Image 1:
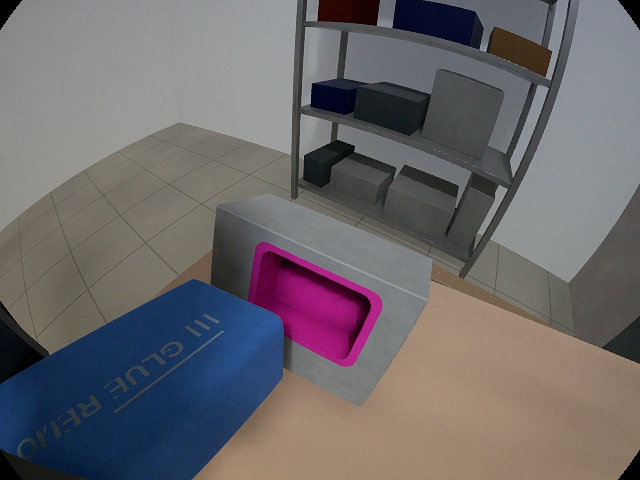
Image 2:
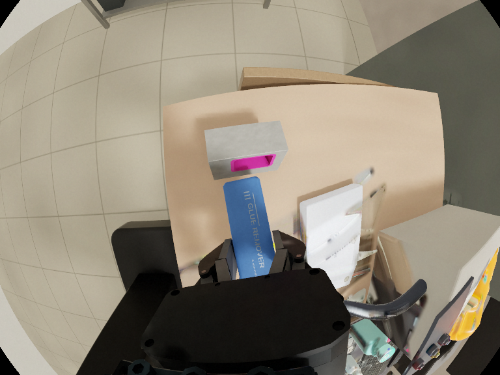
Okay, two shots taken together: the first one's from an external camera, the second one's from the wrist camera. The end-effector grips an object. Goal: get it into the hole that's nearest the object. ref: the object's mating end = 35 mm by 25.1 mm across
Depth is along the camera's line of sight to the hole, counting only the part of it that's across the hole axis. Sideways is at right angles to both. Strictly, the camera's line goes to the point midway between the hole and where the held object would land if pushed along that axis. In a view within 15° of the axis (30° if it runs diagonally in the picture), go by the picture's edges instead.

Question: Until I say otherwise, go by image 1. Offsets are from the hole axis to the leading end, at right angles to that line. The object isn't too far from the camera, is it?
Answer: Yes, it is.

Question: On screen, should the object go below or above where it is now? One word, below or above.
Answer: below

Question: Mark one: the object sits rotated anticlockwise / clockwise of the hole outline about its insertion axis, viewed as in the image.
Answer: anticlockwise

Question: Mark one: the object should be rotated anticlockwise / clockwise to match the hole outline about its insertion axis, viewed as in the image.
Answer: clockwise

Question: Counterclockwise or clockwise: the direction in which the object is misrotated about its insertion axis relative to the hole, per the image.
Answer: counterclockwise
